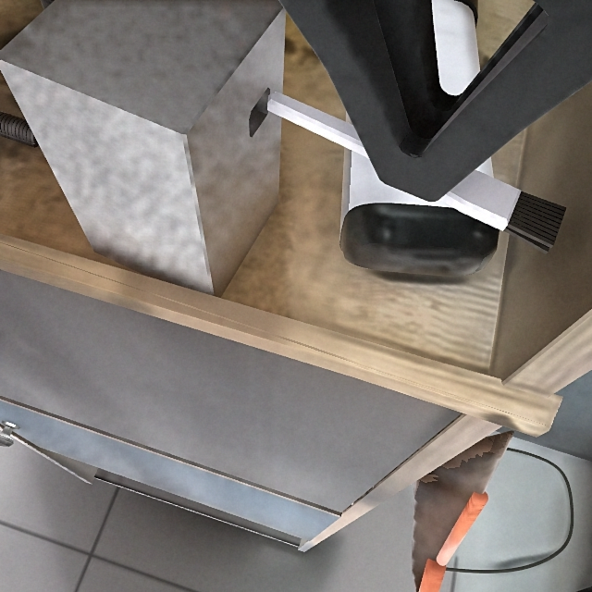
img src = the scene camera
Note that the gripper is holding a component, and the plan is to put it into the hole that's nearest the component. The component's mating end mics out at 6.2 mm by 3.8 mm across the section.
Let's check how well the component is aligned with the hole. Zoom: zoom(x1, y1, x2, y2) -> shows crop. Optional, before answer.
zoom(200, 10, 390, 200)
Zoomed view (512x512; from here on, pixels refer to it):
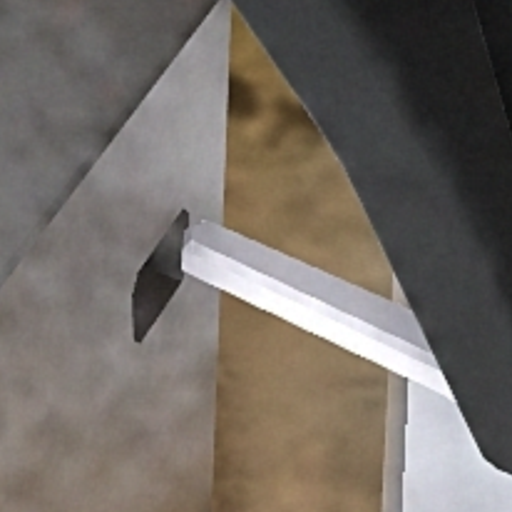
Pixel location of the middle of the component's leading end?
[183, 240]
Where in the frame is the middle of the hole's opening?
[161, 276]
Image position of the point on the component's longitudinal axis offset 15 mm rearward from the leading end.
[332, 308]
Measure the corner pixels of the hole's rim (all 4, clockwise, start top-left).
[189, 198], [188, 272], [133, 353], [131, 281]
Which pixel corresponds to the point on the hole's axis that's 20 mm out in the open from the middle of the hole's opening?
[366, 358]
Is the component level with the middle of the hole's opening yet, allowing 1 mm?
yes
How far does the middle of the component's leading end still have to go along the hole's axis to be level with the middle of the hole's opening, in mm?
0 mm
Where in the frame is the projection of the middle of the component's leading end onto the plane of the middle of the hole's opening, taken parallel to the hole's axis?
[183, 240]
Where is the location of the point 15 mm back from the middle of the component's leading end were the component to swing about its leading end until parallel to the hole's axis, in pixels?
[335, 299]
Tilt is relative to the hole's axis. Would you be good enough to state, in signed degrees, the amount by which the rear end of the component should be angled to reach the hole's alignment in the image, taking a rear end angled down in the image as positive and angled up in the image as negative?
-3°
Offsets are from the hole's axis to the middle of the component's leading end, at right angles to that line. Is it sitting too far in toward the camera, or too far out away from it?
Too far out away from it
